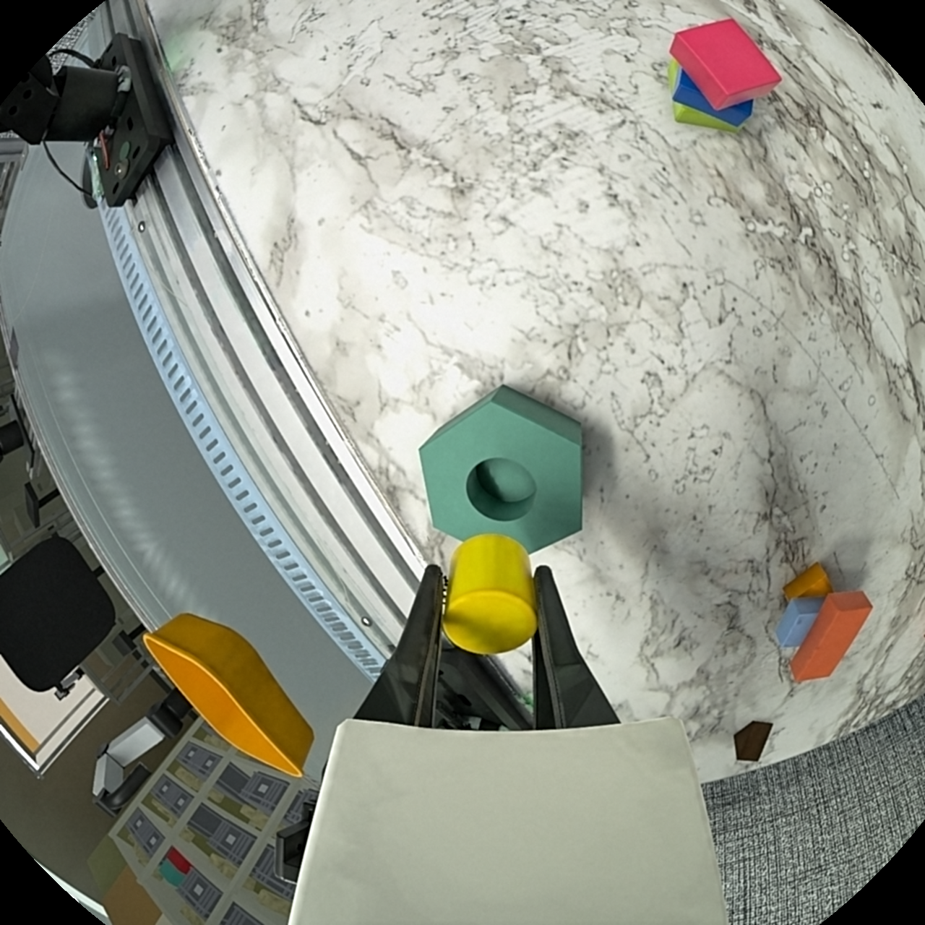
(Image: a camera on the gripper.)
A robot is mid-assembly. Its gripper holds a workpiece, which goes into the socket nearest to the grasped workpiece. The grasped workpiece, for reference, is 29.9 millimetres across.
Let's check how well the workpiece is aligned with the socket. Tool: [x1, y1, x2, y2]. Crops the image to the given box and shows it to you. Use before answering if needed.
[320, 430, 600, 710]
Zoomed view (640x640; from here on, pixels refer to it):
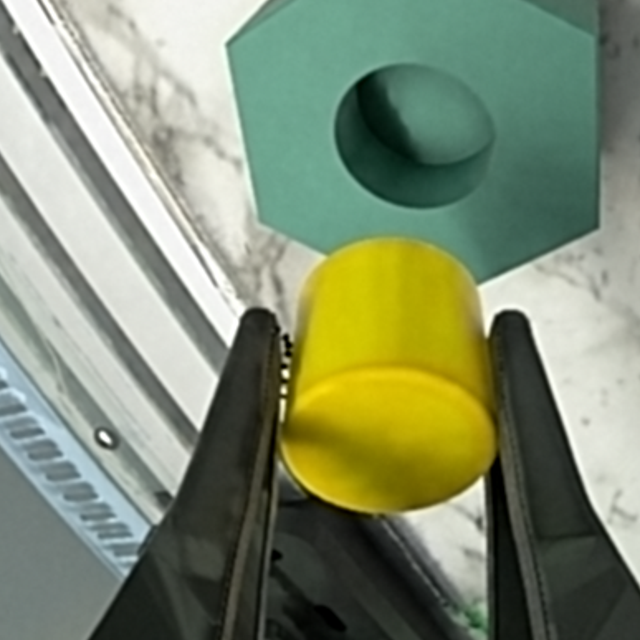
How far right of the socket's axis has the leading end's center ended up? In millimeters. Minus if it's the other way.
6.2
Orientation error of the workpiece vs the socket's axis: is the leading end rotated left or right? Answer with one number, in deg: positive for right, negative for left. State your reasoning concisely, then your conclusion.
Leading end at [389, 310]
30 mm back along its center line: [389, 445]
If it were straight, that would be at [343, 441]
The difference has a component of 44.4 px right
At about 7.29 px/mm, that's 44.4 / 7.29 = 6.1 mm
Its back end leans asin(6.1 / 30) = 12° that way, so its leading end points left
So: -12
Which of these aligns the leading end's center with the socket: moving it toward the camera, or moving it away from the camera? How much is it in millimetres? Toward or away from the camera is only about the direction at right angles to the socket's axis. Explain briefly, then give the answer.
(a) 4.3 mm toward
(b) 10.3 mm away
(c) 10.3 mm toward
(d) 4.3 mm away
Leading end at [389, 310], socket at [413, 139]
Gap along the axis ≈ 37.5 mm
Pushed straight in, it lands at [428, 192]
Its miss has a component of 45.8 px away from the camera
Scale that way ≈ 4.43 px/mm
Offset = 45.8 / 4.43 = 10.3 mm
So: c
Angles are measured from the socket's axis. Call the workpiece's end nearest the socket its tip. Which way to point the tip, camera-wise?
Toward the camera.
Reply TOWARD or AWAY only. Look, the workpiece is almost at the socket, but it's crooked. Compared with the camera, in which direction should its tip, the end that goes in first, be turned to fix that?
TOWARD
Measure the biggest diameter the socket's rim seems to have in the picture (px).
164
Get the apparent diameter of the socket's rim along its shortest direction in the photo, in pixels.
142
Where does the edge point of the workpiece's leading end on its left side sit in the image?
[299, 289]
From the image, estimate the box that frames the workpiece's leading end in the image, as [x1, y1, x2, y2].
[297, 235, 480, 377]
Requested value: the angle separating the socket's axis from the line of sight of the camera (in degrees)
30
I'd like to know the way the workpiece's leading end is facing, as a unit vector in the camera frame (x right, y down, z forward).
[0.05, -0.41, 0.91]
